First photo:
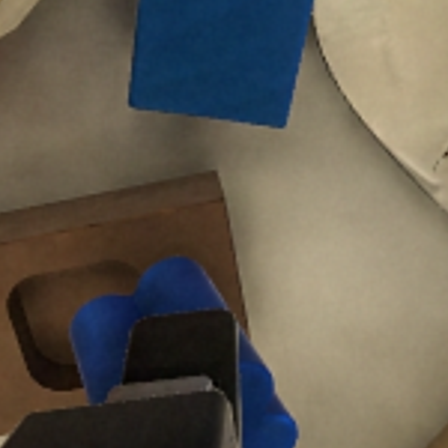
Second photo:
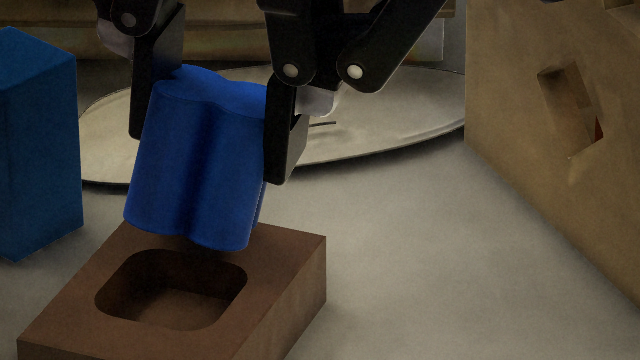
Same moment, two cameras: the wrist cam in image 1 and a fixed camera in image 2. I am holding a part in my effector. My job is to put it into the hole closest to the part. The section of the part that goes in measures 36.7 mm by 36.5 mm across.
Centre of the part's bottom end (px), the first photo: [153, 330]
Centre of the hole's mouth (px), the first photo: [86, 328]
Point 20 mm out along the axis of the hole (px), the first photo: [79, 373]
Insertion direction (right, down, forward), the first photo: [-0.09, -0.37, 0.92]
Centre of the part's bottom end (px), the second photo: [190, 221]
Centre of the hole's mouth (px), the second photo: [171, 288]
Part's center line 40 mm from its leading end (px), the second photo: [220, 90]
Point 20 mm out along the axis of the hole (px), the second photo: [169, 228]
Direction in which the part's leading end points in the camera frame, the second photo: [-0.22, 0.92, 0.31]
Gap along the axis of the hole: 11.2 mm
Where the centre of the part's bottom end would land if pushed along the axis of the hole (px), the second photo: [191, 254]
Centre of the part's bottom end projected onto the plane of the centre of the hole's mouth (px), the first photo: [152, 307]
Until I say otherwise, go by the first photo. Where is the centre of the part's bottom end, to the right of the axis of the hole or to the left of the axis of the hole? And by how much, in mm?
Right, 17.3 mm
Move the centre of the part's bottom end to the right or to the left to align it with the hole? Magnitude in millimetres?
Left, 17.3 mm
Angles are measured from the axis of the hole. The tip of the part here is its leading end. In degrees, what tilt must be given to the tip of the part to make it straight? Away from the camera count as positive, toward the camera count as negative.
+4°
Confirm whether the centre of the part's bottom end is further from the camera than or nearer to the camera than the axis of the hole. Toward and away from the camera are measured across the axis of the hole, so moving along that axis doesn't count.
Nearer
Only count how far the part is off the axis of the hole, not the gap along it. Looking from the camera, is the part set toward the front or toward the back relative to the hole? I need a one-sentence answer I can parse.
It is set toward the front.
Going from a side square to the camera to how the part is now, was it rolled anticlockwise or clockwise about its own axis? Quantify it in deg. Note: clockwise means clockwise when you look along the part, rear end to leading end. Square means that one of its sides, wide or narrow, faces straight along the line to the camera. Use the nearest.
Anticlockwise, 3 degrees
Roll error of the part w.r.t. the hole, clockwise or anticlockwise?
Anticlockwise
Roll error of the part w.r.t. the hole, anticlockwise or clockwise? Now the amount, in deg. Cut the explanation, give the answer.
Anticlockwise, 13 degrees
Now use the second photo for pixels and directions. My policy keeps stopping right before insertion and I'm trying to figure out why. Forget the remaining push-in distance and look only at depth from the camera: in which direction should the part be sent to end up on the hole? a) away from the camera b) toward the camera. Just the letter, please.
b
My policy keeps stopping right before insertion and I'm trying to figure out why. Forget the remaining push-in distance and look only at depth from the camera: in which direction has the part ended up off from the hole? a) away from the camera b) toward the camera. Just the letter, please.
a
